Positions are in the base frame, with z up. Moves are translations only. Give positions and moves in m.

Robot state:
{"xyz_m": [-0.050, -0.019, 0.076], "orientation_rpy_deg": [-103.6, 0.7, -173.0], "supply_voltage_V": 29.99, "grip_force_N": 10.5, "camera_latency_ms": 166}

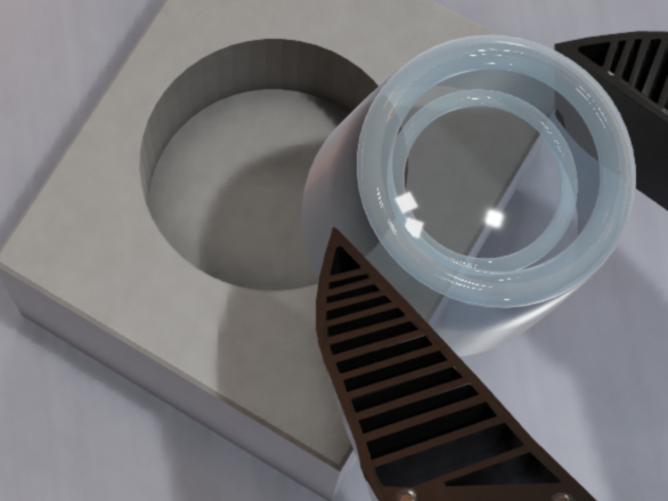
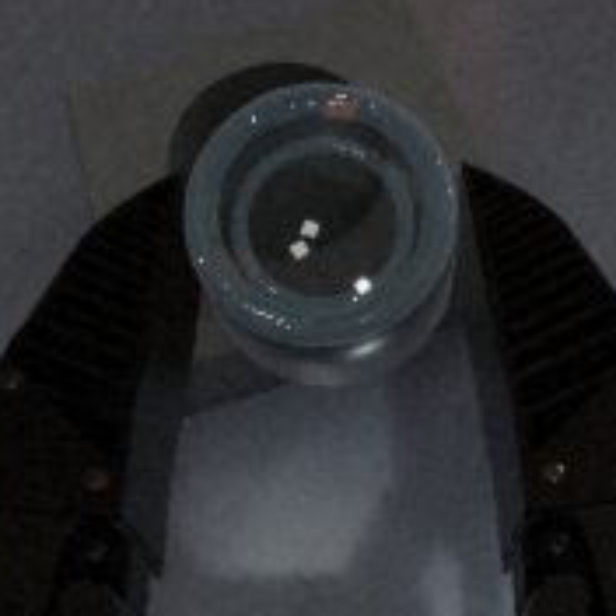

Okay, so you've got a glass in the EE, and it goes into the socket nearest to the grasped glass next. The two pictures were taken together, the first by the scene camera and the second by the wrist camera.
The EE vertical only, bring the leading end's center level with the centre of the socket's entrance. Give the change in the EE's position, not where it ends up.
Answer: [0.000, 0.000, -0.012]
